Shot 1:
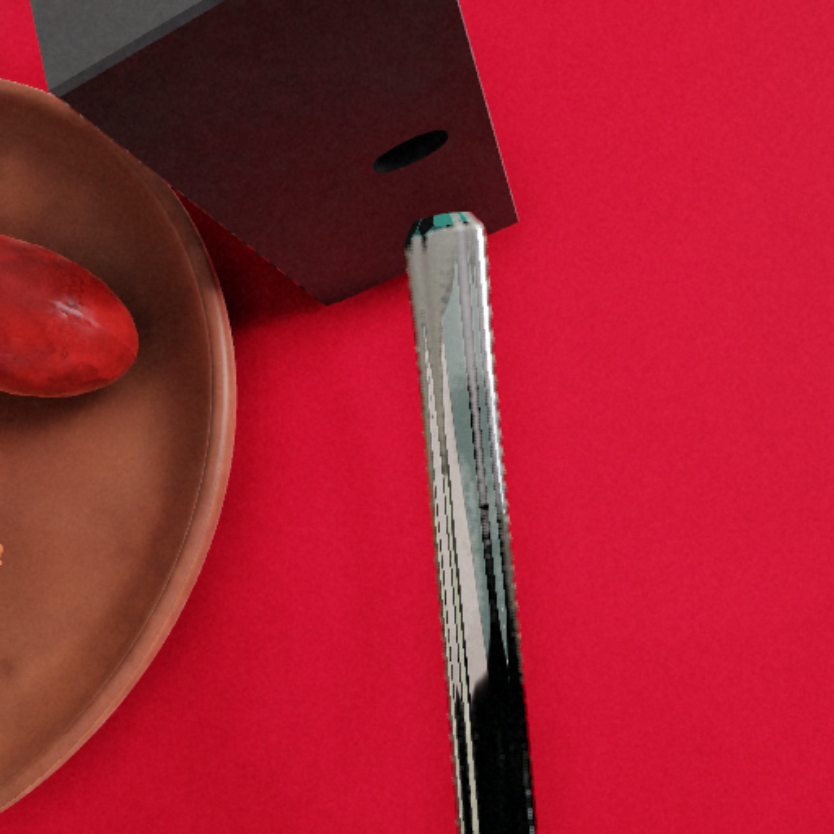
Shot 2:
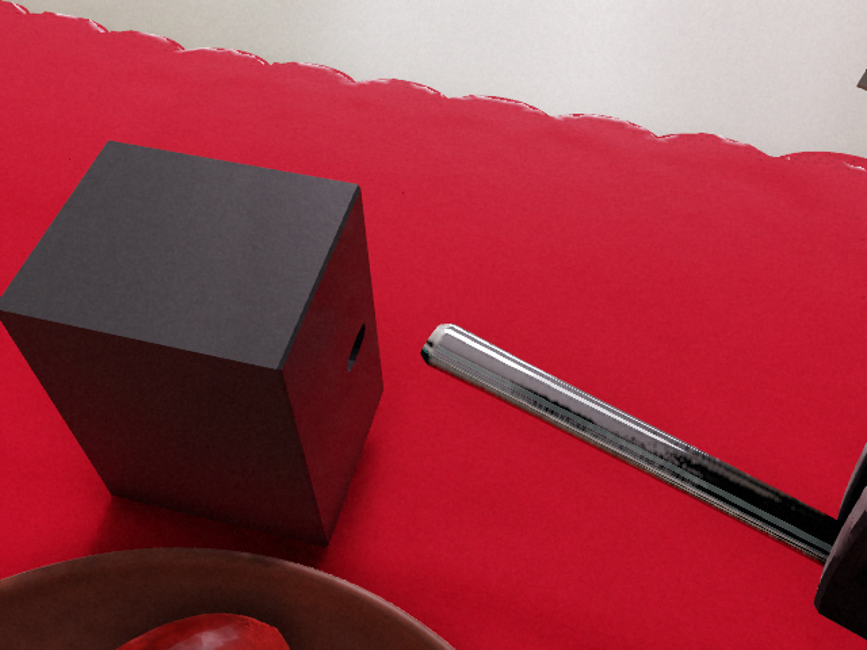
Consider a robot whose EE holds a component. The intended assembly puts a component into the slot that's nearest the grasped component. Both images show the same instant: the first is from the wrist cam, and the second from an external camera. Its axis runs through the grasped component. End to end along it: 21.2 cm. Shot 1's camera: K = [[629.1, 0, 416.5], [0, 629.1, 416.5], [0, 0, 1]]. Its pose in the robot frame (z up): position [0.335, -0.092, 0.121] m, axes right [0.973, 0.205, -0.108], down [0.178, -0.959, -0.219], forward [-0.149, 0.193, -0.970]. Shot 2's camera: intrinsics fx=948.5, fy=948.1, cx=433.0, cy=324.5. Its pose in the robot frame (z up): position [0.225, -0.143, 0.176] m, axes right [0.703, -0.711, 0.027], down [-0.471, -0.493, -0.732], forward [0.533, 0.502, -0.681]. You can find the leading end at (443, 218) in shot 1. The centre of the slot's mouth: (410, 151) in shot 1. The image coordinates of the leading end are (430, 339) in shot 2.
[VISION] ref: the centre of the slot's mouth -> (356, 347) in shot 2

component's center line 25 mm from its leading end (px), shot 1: (457, 413)
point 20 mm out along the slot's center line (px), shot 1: (455, 273)
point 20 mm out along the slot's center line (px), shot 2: (452, 367)
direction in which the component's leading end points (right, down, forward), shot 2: [-0.86, -0.44, 0.26]
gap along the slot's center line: 15 mm
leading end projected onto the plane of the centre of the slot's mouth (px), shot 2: (356, 323)
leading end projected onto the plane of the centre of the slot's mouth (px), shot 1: (407, 122)

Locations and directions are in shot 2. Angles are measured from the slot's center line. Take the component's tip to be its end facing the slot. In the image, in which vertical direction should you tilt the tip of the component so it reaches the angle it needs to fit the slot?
Down

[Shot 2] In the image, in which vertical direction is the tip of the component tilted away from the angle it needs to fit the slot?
Up

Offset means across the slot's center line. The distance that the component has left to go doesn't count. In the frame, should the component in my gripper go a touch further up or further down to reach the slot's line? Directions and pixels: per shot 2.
down

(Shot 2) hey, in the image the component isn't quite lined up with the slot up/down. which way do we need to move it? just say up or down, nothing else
down

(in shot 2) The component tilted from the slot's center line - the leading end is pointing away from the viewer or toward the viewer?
away

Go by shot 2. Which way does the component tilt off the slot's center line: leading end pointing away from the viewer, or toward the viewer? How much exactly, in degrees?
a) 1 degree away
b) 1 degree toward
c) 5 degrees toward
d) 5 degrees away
d

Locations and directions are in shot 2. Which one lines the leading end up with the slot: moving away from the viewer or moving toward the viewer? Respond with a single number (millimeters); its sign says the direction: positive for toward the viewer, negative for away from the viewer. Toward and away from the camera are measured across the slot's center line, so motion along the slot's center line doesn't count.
-4

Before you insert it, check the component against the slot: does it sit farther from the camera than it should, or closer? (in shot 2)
Closer

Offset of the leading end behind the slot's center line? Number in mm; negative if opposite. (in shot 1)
-6

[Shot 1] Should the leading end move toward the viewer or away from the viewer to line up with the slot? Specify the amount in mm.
6 mm away

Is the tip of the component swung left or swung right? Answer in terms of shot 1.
It's swung right.

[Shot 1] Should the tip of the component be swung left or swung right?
It should be swung left.
